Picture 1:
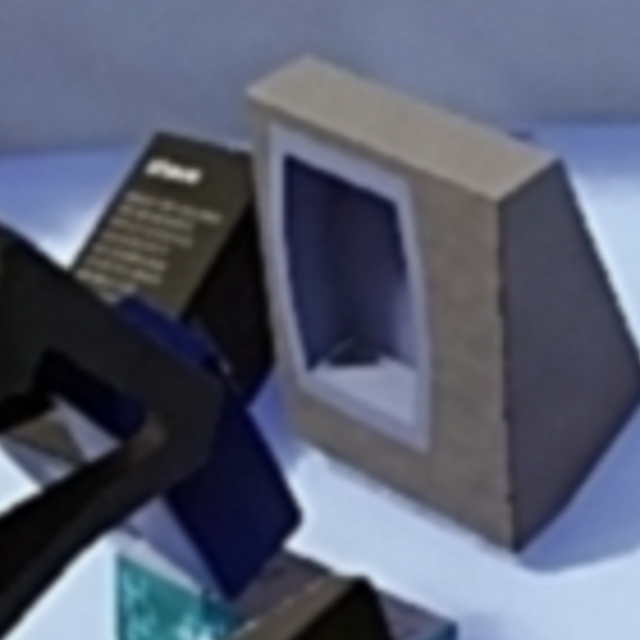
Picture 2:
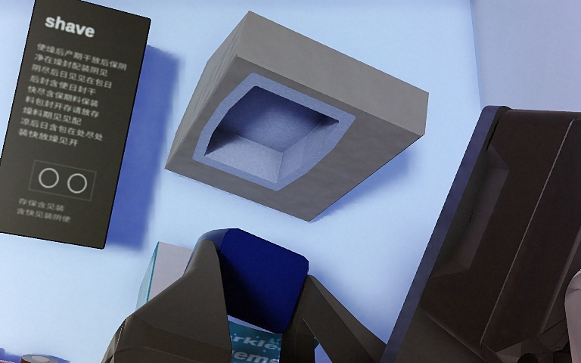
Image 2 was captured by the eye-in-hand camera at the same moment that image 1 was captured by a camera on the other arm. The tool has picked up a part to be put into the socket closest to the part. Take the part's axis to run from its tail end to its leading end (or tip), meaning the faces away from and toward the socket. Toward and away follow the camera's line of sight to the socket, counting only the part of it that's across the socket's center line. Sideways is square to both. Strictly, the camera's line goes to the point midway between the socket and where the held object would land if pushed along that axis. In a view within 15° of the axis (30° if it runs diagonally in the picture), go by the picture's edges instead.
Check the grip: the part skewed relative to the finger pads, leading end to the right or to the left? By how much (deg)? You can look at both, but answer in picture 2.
4° right
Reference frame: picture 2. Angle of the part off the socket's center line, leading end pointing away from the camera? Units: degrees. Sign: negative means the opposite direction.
-14
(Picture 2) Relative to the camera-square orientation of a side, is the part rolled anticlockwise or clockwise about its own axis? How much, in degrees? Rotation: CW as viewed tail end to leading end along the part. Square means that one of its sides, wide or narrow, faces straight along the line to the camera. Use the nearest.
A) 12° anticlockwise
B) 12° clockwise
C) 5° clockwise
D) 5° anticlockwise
B
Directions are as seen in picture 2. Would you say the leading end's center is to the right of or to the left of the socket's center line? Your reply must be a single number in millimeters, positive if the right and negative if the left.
3.0
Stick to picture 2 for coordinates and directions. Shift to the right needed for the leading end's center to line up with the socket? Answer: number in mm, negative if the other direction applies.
-3.0
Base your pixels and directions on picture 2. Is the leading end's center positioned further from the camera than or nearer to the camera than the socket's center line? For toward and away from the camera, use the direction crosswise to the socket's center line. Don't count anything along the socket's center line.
Further
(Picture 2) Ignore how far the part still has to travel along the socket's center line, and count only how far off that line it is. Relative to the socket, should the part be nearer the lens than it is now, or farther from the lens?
Nearer
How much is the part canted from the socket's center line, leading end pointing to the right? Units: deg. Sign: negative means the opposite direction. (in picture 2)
8
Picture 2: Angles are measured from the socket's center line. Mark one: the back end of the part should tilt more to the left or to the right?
right
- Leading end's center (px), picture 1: [220, 407]
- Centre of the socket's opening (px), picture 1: [348, 293]
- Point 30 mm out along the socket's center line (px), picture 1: [243, 369]
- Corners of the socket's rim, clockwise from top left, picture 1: [275, 148], [405, 205], [422, 431], [299, 368]
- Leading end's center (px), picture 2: [250, 246]
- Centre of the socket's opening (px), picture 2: [266, 139]
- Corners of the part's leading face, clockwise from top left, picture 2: [195, 234], [225, 222], [317, 261], [270, 265]
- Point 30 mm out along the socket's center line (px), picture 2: [248, 215]
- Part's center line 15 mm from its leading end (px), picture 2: [233, 290]
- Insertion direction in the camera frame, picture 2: [0.18, -0.86, 0.48]
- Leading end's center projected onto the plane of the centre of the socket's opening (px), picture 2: [274, 144]
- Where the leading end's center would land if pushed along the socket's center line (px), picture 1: [360, 302]
